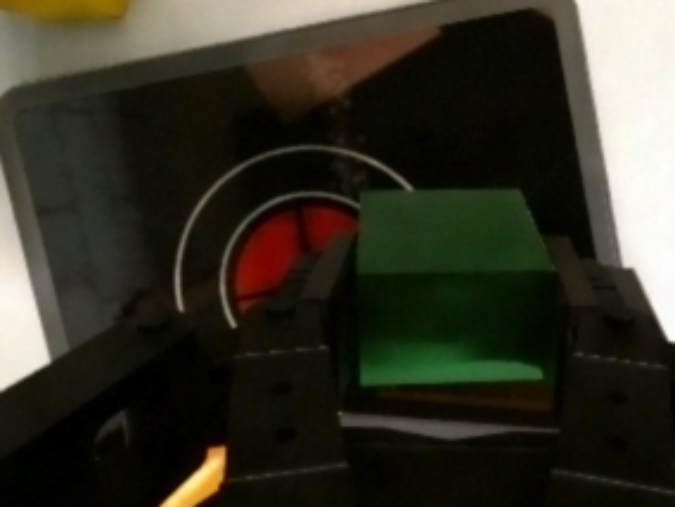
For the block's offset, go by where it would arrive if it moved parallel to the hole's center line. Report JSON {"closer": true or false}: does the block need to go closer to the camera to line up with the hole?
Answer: {"closer": false}

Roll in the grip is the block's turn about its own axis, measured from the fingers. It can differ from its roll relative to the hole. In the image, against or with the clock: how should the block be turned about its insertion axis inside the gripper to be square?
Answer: with the clock

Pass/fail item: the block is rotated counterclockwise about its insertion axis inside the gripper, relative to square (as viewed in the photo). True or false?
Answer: True

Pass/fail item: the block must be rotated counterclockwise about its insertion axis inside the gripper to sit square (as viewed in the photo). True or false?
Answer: False

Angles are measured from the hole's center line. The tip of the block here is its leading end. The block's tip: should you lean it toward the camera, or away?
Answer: toward

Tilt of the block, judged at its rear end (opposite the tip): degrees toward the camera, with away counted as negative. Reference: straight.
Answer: 2°

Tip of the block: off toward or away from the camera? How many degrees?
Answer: Away, 2°

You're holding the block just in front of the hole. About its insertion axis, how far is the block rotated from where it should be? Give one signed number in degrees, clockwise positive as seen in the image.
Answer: -6°

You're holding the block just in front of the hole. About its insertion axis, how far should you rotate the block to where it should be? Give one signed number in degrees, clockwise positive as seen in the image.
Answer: +6°

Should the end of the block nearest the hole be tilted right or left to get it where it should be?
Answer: left

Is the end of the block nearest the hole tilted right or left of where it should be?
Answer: right

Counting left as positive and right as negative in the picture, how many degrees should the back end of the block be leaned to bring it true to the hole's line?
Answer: -3°

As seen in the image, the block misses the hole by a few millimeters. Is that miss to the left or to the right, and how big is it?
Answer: To the left, 9 mm

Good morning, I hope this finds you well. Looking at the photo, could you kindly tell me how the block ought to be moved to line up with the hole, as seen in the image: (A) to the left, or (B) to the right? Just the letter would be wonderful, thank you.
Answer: B
